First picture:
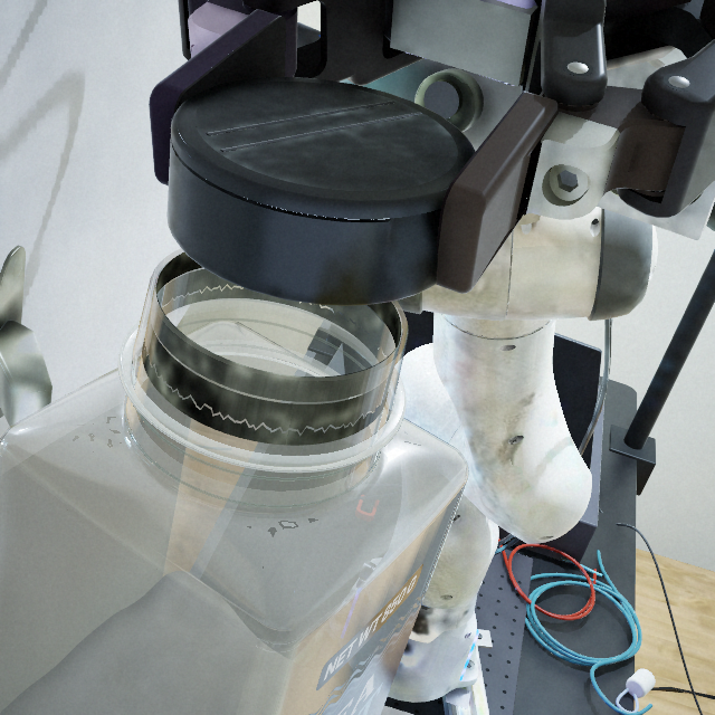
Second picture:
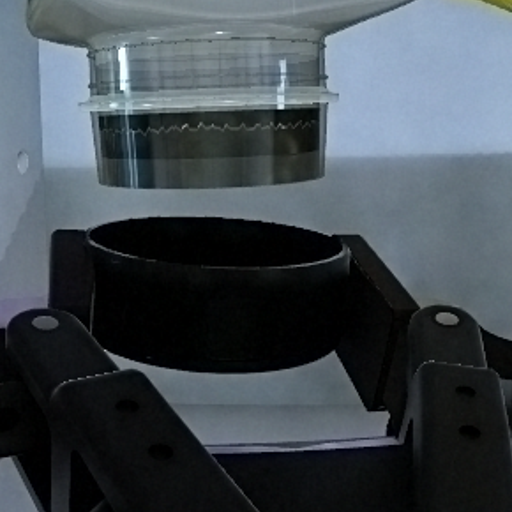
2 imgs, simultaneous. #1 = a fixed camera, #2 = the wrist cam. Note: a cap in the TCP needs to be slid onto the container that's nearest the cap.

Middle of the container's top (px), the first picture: (281, 302)
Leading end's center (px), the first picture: (314, 228)
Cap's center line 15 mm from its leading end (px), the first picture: (324, 154)
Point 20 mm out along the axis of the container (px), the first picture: (303, 206)
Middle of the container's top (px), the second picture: (211, 178)
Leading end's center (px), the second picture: (216, 238)
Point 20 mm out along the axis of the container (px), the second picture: (213, 270)
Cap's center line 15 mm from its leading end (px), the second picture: (211, 309)
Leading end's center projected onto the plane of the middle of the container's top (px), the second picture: (214, 182)
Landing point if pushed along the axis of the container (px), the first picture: (302, 280)
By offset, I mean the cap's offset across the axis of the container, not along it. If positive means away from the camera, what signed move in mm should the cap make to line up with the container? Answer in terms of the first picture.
-10.2 mm
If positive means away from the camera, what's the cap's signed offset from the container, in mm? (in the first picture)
+10.2 mm
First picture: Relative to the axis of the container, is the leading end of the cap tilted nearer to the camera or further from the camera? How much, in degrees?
Further, 1°
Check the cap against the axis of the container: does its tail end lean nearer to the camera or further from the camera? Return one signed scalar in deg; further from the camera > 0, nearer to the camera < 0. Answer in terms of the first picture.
-1
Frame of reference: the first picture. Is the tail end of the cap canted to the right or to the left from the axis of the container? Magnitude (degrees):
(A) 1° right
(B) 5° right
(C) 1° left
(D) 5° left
D
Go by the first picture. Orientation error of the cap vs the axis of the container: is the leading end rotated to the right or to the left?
Right
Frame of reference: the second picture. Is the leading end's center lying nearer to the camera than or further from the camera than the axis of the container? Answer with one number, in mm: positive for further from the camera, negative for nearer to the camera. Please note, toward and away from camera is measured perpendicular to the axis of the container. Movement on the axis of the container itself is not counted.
-10.6
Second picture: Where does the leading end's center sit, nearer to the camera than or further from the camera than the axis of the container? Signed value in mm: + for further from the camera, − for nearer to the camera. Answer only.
-10.6
